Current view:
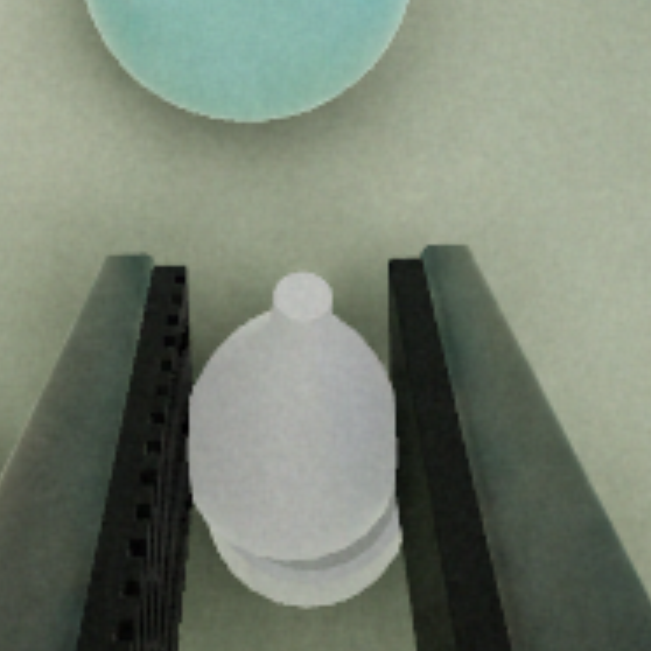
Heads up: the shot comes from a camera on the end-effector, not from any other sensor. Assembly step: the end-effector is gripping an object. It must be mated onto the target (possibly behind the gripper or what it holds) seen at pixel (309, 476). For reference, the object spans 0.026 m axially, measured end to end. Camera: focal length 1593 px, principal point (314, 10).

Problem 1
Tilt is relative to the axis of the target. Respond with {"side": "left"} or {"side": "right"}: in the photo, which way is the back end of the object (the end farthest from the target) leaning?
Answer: {"side": "right"}
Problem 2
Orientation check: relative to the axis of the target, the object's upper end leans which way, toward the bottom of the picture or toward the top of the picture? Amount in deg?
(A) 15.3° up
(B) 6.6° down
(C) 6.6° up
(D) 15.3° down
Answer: A
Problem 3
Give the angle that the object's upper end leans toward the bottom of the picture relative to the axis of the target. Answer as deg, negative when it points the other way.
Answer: -15.3
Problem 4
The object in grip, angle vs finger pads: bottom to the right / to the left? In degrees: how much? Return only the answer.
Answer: left, 3.3°
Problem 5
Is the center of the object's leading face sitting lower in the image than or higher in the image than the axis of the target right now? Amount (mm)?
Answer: higher, 0.5 mm
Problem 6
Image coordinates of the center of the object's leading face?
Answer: (291, 459)
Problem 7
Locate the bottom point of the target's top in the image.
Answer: (309, 584)
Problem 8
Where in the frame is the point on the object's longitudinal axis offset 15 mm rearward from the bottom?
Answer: (298, 370)
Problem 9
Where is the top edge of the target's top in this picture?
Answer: (309, 374)
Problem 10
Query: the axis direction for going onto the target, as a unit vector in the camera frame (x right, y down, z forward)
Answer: [-0.02, 0.49, 0.87]
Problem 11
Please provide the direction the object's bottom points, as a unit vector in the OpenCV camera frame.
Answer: [-0.05, 0.70, 0.71]
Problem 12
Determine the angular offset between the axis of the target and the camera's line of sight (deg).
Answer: 12.7°
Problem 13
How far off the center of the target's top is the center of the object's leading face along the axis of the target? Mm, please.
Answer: Can't tell exactly when looking along the axis: about 2 to 19 mm. A side view would help.
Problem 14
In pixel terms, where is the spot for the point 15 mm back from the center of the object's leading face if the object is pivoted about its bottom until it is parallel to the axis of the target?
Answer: (291, 415)
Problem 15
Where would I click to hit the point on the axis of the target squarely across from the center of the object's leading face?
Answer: (310, 464)
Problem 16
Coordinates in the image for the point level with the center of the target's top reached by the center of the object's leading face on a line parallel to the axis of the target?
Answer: (290, 471)
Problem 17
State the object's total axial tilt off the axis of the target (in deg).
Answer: 15.4°
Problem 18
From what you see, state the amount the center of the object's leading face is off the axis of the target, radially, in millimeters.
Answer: 1.8 mm
